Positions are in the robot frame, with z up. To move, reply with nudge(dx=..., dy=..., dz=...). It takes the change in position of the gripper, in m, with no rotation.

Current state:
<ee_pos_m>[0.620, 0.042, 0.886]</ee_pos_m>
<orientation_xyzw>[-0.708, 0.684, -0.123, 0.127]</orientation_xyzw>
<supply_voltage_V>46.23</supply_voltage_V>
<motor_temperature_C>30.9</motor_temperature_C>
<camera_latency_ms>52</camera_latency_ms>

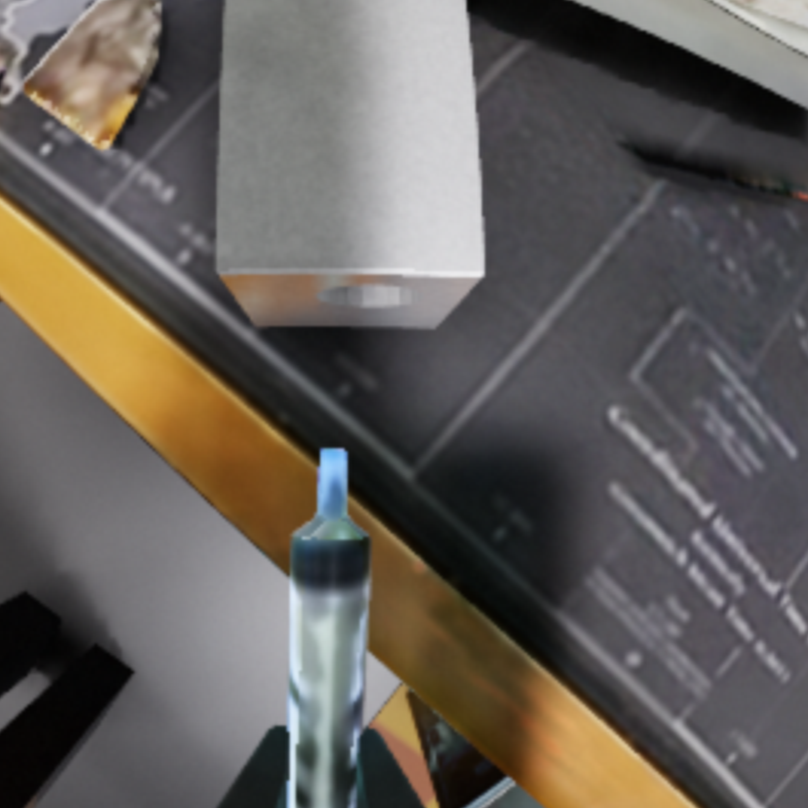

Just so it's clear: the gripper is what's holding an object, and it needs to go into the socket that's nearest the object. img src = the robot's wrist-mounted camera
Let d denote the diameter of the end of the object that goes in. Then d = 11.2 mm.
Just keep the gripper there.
nudge(dx=0.000, dy=0.000, dz=0.000)
